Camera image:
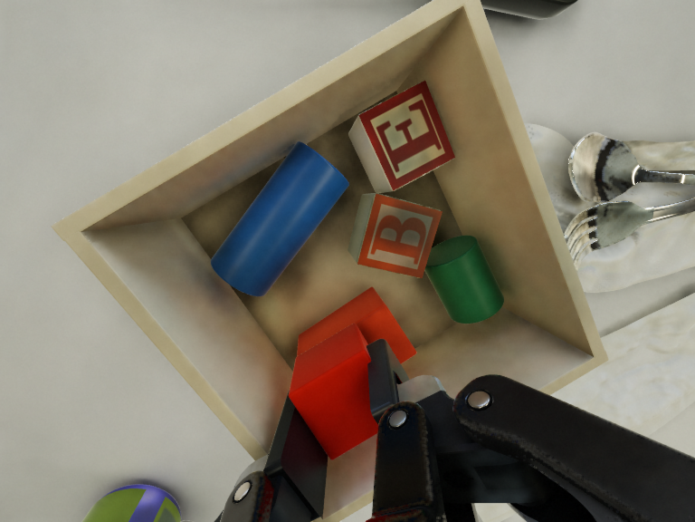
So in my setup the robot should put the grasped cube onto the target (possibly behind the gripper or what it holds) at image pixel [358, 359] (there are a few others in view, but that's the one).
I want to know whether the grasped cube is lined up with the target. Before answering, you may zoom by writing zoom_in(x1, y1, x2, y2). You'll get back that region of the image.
zoom_in(220, 220, 500, 500)
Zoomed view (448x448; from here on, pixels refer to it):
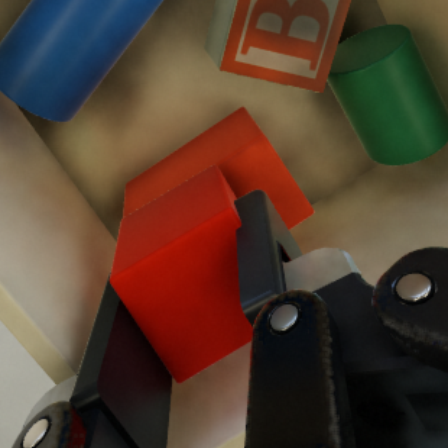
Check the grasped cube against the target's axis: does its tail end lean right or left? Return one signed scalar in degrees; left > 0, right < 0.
+1
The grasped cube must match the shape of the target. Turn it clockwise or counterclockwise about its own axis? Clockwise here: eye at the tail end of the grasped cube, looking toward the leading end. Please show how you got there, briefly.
Across its leading end, its midline runs from (147, 261) to (241, 205)
Matched to the target, that would run from (149, 264) to (239, 203)
So it's rolled about 4° clockwise
Answer: Counterclockwise
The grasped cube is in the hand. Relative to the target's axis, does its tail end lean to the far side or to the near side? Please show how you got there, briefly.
If it were straight, the grasped cube would be seen about 33° from end-on
It's seen about 27° from end-on
Its tail end leans 33 - 27 = 6° to the near side, so its leading end points to the far side
Answer: Near side
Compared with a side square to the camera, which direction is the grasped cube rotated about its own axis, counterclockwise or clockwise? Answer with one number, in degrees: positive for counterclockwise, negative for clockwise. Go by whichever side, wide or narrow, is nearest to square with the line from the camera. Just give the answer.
+22
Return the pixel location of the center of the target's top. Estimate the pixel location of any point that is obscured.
(221, 223)
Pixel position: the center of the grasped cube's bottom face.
(194, 233)
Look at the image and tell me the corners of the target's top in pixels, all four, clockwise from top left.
(120, 232), (266, 135), (317, 214), (179, 305)
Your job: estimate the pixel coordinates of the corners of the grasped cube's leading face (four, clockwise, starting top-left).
(119, 218), (215, 162), (266, 247), (174, 302)
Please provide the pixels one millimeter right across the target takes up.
3.6
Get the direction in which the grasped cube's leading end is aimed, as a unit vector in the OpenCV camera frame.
[-0.09, -0.12, 0.99]
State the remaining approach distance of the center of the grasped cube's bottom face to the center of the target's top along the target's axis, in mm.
1.8 mm
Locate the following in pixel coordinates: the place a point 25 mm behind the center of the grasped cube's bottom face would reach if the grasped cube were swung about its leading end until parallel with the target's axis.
(207, 297)
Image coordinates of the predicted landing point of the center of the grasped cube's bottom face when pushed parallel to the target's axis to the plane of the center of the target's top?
(193, 229)
